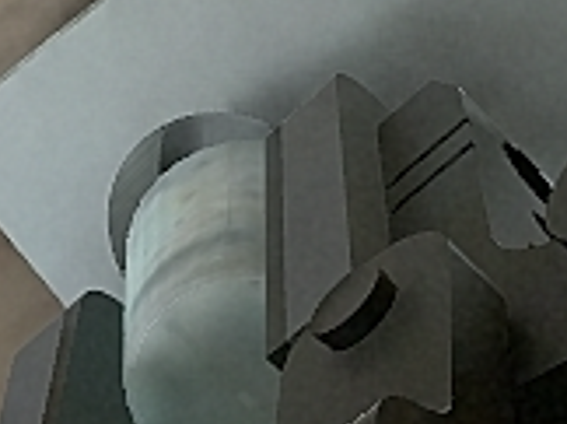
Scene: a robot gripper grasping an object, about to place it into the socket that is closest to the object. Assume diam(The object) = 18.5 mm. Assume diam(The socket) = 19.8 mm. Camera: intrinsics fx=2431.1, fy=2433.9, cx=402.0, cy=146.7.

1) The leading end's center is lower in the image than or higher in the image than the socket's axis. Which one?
higher

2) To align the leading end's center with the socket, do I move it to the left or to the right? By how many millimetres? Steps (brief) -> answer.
Leading end at (254, 259), socket at (229, 234)
Gap along the axis ≈ 8.8 mm
Pushed straight in, it lands at (288, 215)
Its miss has a component of 59.5 px to the right
Scale that way ≈ 12.62 px/mm
Offset = 59.5 / 12.62 = 4.7 mm
So: 4.7 mm left

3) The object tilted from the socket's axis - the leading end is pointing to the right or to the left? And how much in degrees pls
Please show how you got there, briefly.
Leading end at (254, 259)
10 mm back along its center line: (251, 317)
If it were straight, that would be at (211, 314)
The difference has a component of 38.3 px to the right
At about 13.96 px/mm, that's 38.3 / 13.96 = 2.7 mm
Its tail end leans asin(2.7 / 10) = 16° that way, so its leading end points to the left
So: 16 degrees left

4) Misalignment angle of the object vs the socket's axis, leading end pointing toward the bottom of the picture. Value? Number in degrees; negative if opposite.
-1

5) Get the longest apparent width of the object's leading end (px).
255

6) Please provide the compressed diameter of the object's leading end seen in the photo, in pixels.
233

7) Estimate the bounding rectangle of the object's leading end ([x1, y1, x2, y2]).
[126, 139, 381, 373]

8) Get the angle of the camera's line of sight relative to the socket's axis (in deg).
28

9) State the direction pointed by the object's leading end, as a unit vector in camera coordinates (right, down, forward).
[-0.04, -0.36, 0.93]

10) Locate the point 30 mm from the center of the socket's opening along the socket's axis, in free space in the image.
(90, 404)
